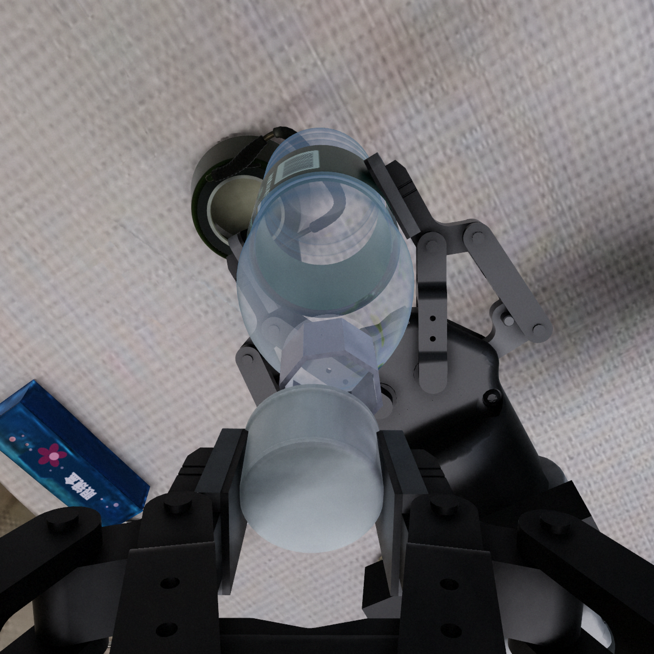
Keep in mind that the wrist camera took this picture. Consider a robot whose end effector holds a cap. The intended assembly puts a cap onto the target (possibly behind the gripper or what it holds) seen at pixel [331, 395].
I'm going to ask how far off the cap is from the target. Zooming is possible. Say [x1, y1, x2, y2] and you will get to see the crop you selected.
[170, 260, 460, 550]
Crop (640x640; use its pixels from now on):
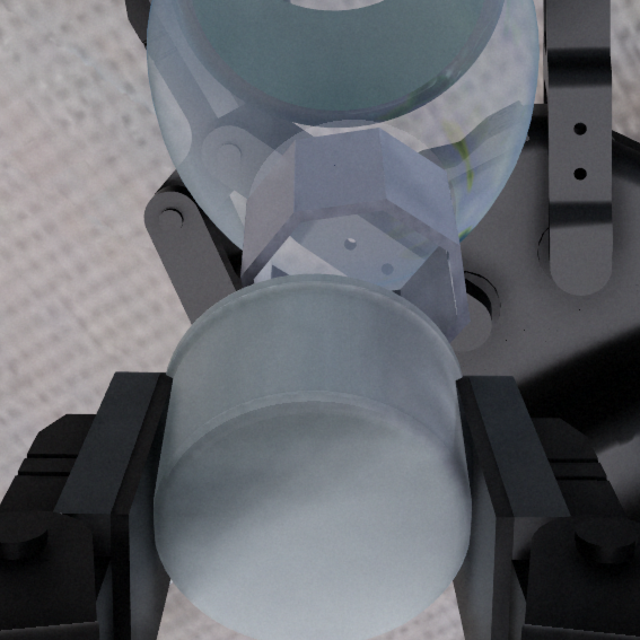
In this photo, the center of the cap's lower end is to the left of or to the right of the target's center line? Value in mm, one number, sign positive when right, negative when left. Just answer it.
-5.1
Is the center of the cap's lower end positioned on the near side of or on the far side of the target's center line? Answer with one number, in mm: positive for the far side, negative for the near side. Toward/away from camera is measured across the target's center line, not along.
8.6
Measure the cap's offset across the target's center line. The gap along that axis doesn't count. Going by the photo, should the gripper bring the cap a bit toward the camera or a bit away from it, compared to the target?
A bit toward the camera, 8.6 mm.
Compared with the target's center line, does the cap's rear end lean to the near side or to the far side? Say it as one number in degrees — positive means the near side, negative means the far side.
2
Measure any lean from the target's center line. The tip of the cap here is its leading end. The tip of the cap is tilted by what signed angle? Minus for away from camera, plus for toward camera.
-2°
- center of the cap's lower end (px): (314, 402)
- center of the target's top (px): (356, 300)
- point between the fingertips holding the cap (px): (313, 477)
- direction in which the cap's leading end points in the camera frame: [-0.01, -0.43, 0.90]
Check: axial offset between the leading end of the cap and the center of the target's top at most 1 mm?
no
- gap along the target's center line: 7.5 mm
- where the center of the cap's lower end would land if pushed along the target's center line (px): (314, 361)
